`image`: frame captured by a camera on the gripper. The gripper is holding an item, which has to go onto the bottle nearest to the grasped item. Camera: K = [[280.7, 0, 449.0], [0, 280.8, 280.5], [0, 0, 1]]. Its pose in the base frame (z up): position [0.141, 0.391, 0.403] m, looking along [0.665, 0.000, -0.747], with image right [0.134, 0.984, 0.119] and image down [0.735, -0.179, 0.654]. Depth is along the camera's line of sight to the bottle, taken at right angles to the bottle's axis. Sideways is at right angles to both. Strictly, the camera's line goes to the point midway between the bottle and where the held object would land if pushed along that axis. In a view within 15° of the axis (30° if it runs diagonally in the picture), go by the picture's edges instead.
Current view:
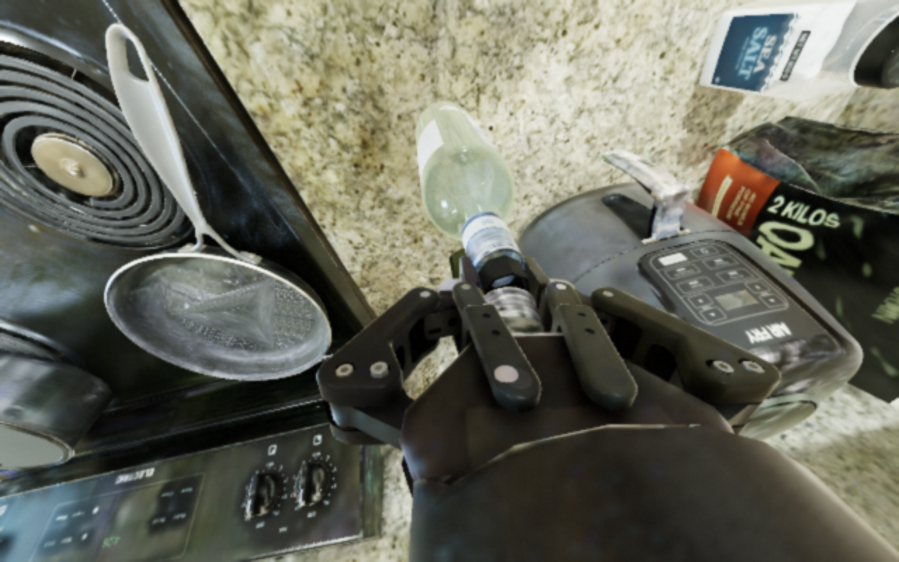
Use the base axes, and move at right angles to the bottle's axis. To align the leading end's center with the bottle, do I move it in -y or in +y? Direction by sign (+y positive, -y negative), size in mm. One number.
3
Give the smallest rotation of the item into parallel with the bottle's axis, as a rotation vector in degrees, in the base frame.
[-6, 1, 0]
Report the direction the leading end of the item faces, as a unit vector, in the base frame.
[0.01, 0.11, -0.99]
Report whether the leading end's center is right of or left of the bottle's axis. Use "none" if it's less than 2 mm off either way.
left
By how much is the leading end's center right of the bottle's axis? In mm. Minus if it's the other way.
-4
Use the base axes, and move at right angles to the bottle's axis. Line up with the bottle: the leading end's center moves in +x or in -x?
-x
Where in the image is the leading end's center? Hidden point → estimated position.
(505,308)
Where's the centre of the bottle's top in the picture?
(507,291)
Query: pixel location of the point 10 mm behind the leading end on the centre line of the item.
(508,323)
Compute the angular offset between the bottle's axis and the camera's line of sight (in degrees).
47°
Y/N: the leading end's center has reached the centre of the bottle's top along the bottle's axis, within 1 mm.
no
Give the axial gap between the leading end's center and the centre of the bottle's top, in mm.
7 mm
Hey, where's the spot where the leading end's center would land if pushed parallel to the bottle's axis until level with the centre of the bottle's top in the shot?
(501,298)
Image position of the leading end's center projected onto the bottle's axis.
(510,300)
